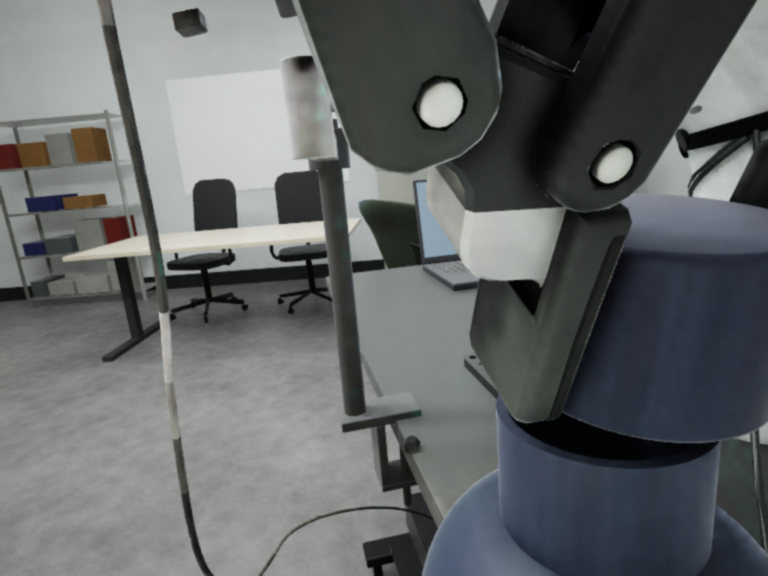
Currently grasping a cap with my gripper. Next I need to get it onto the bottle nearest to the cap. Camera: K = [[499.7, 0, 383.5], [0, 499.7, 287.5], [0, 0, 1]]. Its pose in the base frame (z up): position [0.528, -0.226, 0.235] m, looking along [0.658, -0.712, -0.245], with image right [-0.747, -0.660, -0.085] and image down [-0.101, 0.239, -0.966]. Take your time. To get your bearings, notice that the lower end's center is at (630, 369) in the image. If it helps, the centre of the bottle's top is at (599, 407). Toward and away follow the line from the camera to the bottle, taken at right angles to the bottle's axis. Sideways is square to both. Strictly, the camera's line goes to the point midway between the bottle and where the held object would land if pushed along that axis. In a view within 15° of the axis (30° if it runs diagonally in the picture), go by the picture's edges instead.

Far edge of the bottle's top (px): (603, 367)
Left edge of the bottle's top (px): (497, 395)
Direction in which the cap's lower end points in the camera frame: [0.03, 0.93, 0.36]
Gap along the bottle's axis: 5.8 mm
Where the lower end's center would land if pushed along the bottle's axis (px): (629, 399)

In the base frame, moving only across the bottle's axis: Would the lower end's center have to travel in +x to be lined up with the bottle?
Yes

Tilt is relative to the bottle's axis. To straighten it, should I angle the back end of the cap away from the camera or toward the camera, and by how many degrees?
Away from the camera, 5.1 degrees

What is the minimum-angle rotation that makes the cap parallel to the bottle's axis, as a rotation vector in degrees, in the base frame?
[3, 7, 0]

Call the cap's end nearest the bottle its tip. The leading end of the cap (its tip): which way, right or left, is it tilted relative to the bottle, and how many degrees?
Left, 5.6°

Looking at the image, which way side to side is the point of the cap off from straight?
Left

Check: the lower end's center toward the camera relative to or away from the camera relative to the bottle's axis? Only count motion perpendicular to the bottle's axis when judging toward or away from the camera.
Away

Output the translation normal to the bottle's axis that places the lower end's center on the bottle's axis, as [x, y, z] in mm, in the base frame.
[3.2, 5.9, 0.0]

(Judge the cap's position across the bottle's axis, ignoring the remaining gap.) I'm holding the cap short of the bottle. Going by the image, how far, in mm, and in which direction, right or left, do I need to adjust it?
4.8 mm, left

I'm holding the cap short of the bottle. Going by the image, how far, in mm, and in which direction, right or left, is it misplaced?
4.8 mm, right

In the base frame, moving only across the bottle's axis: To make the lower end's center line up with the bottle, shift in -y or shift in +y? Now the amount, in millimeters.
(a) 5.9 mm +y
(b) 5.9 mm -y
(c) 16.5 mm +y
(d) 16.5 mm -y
a
